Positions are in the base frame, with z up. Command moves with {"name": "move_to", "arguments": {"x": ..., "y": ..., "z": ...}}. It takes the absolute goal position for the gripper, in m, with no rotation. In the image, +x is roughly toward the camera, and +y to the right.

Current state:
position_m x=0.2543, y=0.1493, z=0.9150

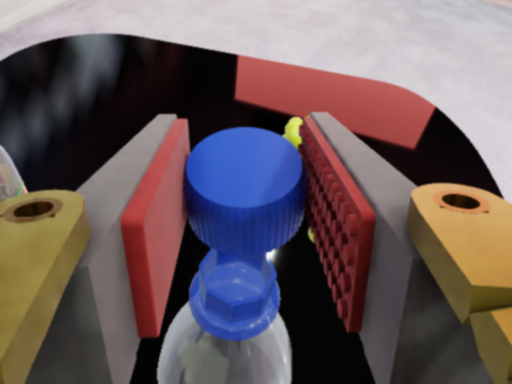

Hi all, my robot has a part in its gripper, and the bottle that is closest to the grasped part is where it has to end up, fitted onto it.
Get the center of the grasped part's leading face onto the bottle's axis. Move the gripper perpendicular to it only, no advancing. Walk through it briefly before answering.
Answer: Now at x=0.2543, y=0.1493, z=0.9150
Move by x=-0.0002, y=0.0001, z=0.0000
x: 0.2543 - 0.0002 = 0.2541
y: 0.1493 + 0.0001 = 0.1494
z: 0.9150 + 0.0000 = 0.9150
=> {"name": "move_to", "arguments": {"x": 0.2541, "y": 0.1494, "z": 0.9150}}
